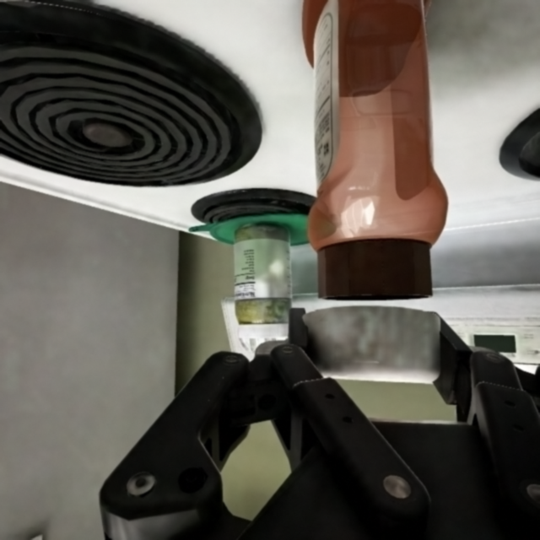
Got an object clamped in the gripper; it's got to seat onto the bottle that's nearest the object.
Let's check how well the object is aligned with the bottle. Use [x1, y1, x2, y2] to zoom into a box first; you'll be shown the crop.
[210, 230, 450, 470]
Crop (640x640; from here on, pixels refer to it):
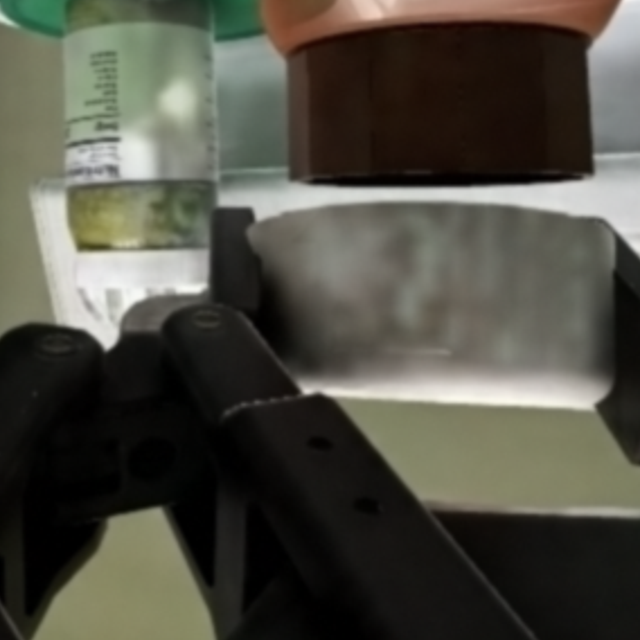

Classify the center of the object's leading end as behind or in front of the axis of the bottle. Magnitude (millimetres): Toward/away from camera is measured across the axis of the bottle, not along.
Can't tell exactly from this view: somewhere between 30.0 mm in front and 2.0 mm in front. A closer look or another angle would help.

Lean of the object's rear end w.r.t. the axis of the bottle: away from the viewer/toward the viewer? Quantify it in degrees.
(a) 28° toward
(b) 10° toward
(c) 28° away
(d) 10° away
b
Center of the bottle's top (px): (437, 181)
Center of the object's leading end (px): (421, 236)
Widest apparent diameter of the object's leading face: 367 px
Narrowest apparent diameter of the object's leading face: 63 px
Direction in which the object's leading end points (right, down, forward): [0.05, -0.95, 0.30]
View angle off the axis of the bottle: 87°
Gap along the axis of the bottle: 8.9 mm
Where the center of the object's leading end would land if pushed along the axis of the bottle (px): (419, 178)
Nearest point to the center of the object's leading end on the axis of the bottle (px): (439, 236)
